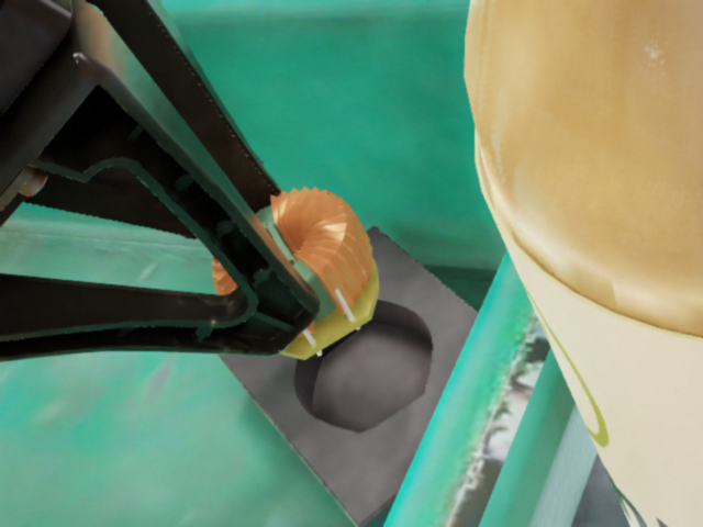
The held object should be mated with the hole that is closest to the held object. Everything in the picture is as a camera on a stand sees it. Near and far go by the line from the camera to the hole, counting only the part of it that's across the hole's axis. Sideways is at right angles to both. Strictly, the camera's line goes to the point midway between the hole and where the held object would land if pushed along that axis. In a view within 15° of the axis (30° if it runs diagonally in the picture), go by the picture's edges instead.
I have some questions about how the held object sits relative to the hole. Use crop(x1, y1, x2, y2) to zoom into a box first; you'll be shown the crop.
crop(180, 197, 510, 527)
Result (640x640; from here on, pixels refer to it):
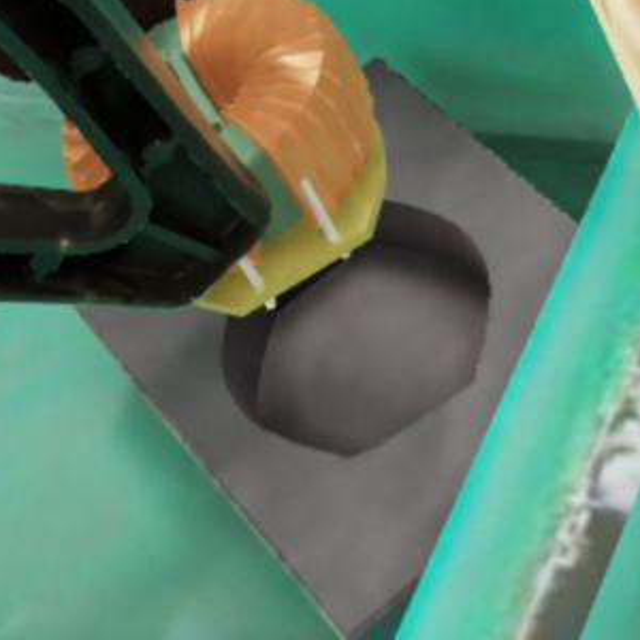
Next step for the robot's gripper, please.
Shift the held object 1.3 mm right and 1.9 mm closer to the camera. Then guide it straight in.
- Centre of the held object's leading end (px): [252, 182]
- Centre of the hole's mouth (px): [353, 319]
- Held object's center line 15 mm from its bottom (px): [190, 85]
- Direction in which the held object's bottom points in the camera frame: [0.38, 0.64, 0.66]
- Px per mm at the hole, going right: 9.3
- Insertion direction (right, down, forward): [0.38, 0.65, 0.66]
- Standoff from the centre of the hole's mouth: 23.0 mm
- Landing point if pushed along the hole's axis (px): [336, 315]
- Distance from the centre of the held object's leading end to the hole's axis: 2.3 mm
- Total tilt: 0.3°
